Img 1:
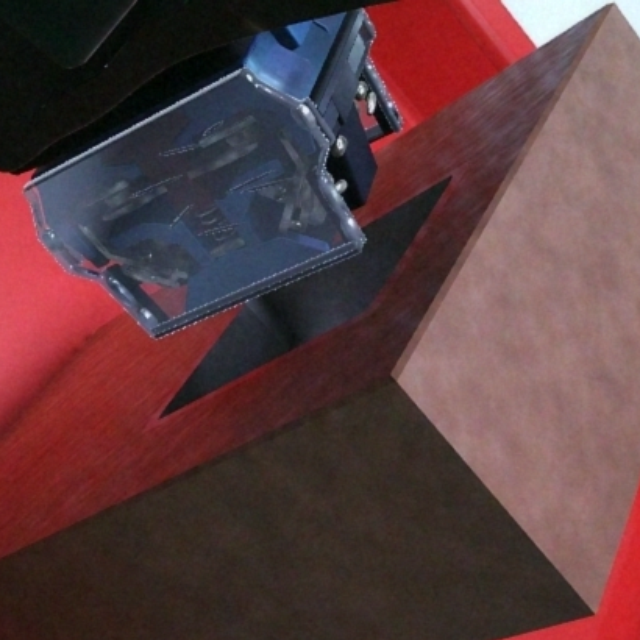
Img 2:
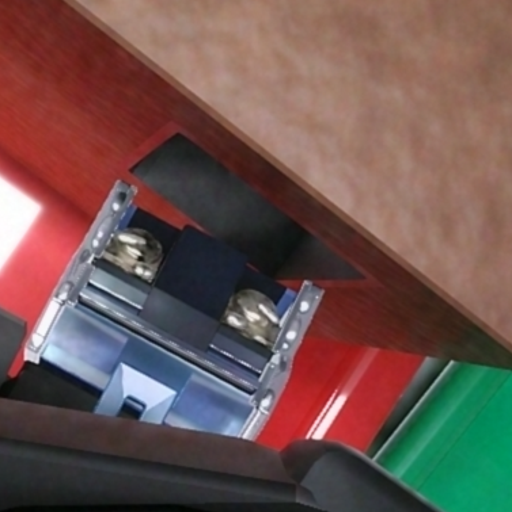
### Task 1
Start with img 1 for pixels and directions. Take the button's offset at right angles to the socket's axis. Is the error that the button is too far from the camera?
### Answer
No
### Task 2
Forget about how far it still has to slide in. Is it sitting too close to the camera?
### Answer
Yes
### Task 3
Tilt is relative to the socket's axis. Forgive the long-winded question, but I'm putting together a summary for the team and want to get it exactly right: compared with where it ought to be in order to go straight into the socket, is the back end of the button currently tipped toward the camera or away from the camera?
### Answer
Toward
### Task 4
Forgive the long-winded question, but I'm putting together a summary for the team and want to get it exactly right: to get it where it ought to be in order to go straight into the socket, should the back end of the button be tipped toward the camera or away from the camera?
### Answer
Away
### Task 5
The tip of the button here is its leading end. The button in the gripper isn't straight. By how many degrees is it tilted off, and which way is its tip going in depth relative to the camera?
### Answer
11°, tip away from the camera
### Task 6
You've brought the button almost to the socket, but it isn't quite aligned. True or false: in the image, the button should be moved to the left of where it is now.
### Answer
True
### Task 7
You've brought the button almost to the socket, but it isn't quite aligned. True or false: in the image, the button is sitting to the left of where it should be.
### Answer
False
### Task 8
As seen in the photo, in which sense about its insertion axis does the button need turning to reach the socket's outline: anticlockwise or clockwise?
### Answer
clockwise
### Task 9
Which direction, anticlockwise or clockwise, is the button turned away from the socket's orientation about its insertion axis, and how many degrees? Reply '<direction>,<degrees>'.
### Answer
anticlockwise,9
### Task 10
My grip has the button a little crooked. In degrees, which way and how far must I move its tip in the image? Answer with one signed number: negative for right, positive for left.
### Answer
-3°
